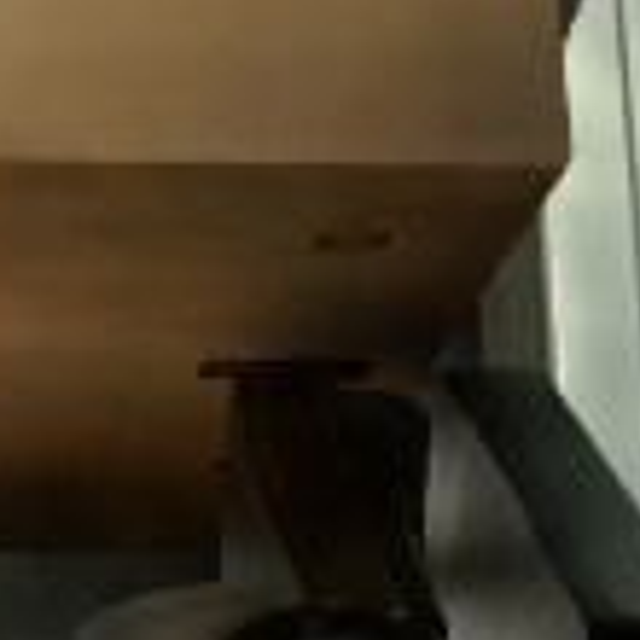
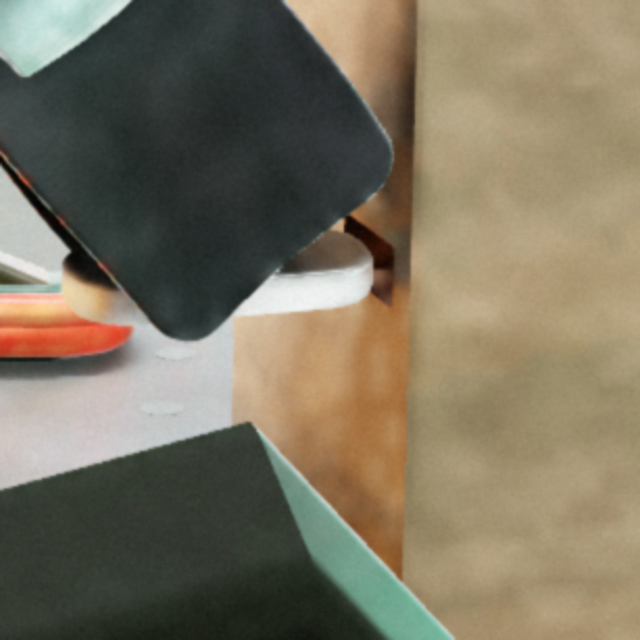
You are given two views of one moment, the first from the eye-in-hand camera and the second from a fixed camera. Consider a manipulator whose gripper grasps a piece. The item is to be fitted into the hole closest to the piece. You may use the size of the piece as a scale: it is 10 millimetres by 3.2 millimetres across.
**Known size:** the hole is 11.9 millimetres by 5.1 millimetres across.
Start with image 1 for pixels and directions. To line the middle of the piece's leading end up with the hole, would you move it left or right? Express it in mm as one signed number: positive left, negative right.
+5
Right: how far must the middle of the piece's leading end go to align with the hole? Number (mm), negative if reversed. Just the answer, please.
-5
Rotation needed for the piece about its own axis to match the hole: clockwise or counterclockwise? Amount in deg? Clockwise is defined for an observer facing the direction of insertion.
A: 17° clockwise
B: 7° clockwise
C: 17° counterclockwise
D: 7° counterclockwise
D
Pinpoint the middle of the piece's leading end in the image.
(364, 393)
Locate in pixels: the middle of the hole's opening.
(286, 369)
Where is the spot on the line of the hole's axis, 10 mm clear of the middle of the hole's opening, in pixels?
(293, 513)
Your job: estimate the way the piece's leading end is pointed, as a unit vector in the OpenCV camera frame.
[0.01, -0.93, 0.36]
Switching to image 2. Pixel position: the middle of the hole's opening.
(367, 259)
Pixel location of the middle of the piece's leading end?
(366, 262)
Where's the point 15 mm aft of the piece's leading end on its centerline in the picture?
(180, 278)
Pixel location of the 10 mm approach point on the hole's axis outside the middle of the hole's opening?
(248, 267)
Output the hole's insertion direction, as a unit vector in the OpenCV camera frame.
[0.94, -0.06, 0.34]
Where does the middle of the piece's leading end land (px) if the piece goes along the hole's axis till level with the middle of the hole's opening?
(389, 261)
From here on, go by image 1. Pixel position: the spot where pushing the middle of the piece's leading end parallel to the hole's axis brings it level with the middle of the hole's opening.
(362, 365)
